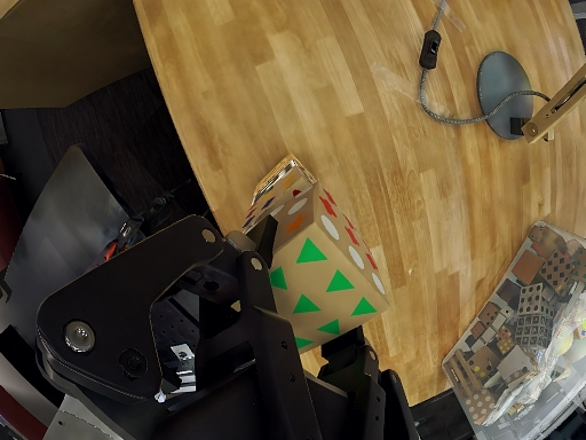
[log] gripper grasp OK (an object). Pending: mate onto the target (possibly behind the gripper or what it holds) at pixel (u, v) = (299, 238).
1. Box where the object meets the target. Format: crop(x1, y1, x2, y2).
crop(200, 60, 460, 320)
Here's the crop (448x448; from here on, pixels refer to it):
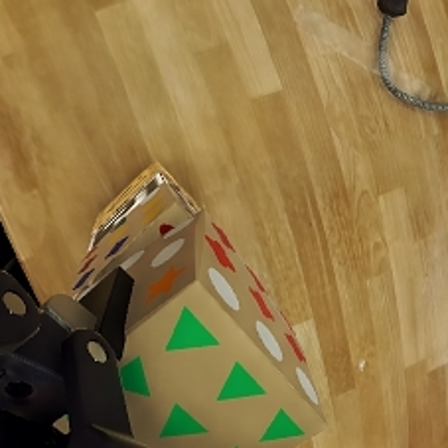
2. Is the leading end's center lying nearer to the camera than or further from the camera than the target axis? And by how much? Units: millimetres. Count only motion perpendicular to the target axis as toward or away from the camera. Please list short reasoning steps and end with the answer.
Leading end at (184, 312), target at (171, 307)
Gap along the axis ≈ 7.6 mm
Pushed straight on, it lands at (182, 304)
Its miss has a component of 0.4 px nearer to the camera
Scale that way ≈ 2.48 px/mm
Offset = 0.4 / 2.48 = 0.2 mm
Answer: Nearer, 0.2 mm
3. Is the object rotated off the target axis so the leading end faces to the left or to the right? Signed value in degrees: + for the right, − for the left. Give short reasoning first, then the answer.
Leading end at (184, 312)
50 mm back along its center line: (183, 407)
If it were straight, that would be at (206, 390)
The difference has a component of 26.8 px to the left
At about 3.86 px/mm, that's 26.8 / 3.86 = 6.9 mm
Its tail end leans asin(6.9 / 50) = 8° that way, so its leading end points to the right
Answer: 8
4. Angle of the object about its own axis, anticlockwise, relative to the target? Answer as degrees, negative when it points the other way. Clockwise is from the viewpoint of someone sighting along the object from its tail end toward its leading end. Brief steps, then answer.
Across its leading end, its midline runs from (124, 350) to (251, 269)
Matched to the target, that would run from (129, 354) to (246, 264)
So it's rolled about 5° clockwise
Answer: -5
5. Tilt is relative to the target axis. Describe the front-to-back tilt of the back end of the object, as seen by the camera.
Leaning away from the camera
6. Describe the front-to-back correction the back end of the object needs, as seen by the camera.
Leaning toward the camera
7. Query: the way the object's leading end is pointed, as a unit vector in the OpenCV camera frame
[0.06, -0.43, 0.90]
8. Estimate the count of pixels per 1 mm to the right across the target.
2.7
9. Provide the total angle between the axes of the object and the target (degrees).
9°
